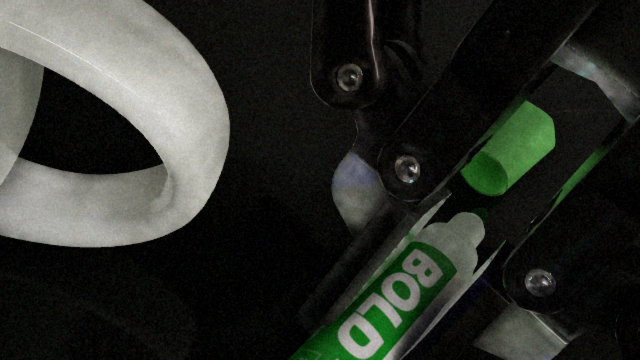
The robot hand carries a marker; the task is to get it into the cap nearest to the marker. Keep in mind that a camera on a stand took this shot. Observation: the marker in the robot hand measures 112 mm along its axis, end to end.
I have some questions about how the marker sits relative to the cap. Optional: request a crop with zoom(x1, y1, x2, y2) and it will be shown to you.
zoom(380, 90, 580, 290)
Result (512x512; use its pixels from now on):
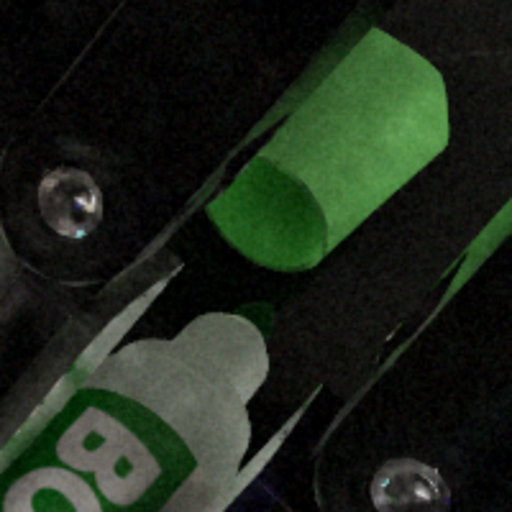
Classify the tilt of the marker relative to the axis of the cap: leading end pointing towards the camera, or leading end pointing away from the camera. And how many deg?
away, 10°
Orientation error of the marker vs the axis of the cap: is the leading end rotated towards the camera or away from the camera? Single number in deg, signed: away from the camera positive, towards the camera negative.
+10
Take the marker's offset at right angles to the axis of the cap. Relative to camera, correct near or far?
Near
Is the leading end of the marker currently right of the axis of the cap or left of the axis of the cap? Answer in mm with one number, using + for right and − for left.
+6.8
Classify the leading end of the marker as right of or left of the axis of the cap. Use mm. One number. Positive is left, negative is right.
-6.8
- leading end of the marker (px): [266, 307]
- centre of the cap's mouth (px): [262, 212]
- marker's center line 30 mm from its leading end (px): [120, 469]
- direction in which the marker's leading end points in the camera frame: [0.61, -0.47, 0.64]
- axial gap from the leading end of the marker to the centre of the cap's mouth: 5.5 mm
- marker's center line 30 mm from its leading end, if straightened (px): [99, 492]
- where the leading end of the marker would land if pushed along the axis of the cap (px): [294, 277]
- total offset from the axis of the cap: 8.1 mm
